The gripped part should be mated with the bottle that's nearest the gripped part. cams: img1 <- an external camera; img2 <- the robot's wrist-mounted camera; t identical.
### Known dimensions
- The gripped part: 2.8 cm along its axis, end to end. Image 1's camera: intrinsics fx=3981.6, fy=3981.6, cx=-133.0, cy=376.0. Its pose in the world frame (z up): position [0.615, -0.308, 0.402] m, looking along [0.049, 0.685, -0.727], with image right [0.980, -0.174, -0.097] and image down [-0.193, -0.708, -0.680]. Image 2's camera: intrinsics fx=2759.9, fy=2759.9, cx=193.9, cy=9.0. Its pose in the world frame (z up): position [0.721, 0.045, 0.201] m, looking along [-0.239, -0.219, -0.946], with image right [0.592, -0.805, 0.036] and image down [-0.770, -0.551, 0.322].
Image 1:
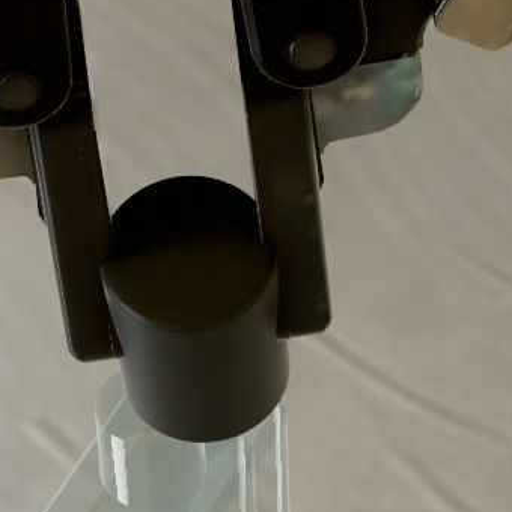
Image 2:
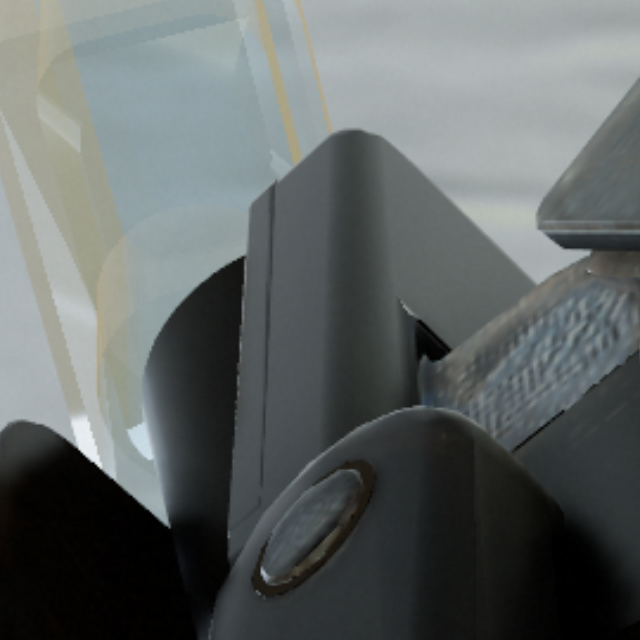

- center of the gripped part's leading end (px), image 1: (205, 367)
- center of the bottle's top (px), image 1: (148, 404)
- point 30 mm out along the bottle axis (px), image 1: (136, 220)
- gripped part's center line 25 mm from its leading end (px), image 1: (188, 260)
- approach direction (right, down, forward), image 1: [0.10, 0.68, 0.73]
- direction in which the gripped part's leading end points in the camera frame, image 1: [0.15, 0.46, 0.87]
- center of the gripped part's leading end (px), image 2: (320, 377)
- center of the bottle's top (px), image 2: (208, 387)
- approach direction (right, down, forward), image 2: [-0.04, -0.32, 0.95]
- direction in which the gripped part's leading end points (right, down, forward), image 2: [-0.17, -0.52, 0.84]
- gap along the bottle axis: 7 mm
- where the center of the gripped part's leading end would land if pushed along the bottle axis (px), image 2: (310, 322)
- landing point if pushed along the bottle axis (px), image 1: (207, 407)
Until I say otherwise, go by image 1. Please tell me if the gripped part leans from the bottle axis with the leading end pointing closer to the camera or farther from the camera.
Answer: farther
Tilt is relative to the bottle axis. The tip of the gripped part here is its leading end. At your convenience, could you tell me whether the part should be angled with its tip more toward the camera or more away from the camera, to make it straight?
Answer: Toward
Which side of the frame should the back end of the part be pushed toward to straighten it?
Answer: Right
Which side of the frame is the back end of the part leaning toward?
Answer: Left
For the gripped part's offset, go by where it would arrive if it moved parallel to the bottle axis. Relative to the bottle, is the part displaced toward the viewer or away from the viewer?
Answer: Toward the viewer
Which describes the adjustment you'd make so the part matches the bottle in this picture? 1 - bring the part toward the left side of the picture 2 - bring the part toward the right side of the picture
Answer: 1
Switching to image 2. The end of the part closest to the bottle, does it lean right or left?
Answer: It leans left.
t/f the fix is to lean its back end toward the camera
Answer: true
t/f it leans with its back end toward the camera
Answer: false
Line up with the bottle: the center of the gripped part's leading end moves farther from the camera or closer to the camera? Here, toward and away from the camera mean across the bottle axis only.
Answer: farther
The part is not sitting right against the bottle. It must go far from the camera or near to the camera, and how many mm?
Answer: Far from the camera, by 3 mm.
